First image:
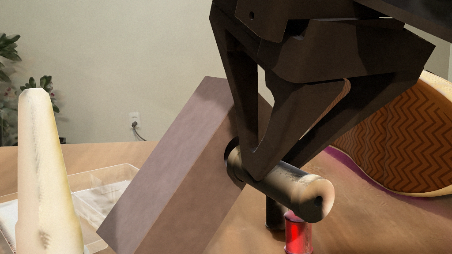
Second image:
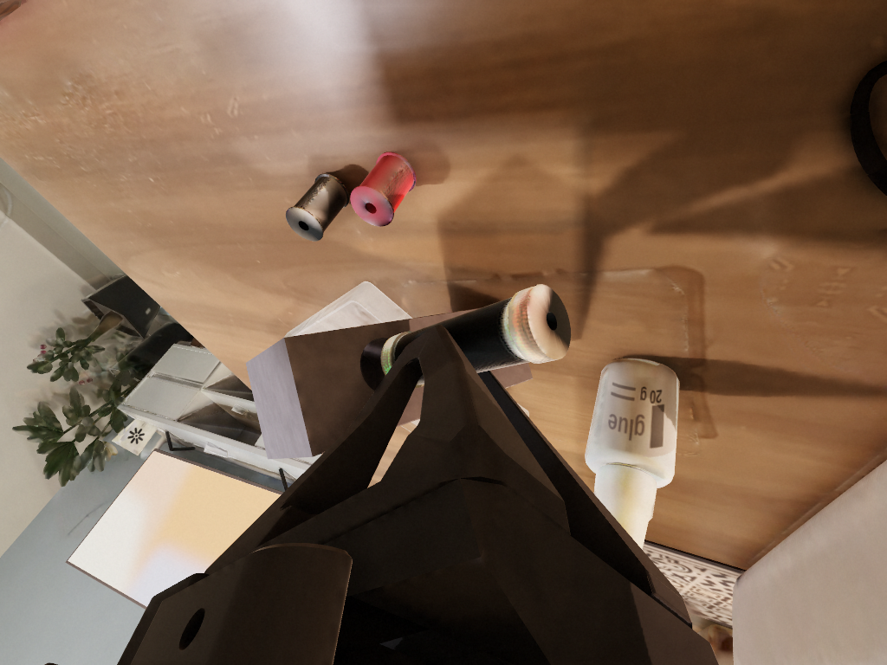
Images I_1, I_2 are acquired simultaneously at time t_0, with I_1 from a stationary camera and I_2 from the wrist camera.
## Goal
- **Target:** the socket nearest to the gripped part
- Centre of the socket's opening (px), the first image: (239,154)
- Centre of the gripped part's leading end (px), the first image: (242,160)
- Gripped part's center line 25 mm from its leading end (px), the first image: (268,175)
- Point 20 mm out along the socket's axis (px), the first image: (262,162)
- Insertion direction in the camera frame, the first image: [-0.57, -0.16, 0.80]
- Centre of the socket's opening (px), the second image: (386,366)
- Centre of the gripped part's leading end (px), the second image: (402,362)
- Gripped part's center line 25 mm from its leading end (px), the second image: (451,348)
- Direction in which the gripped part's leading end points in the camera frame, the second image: [-0.70, 0.22, 0.68]
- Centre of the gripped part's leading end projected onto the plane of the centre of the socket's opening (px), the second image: (394,365)
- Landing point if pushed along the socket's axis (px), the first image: (236,158)

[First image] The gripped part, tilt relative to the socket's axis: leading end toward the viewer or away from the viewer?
Away

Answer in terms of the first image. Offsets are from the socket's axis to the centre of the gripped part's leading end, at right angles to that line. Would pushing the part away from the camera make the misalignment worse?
No

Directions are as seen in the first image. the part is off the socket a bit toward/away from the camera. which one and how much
toward, 1.3 mm

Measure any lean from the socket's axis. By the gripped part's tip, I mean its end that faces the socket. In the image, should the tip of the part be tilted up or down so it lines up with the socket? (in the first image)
down

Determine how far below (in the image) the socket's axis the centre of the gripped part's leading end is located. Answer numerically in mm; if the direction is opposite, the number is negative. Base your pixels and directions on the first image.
3.1

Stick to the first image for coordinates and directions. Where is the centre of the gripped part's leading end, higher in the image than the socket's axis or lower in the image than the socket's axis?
Lower
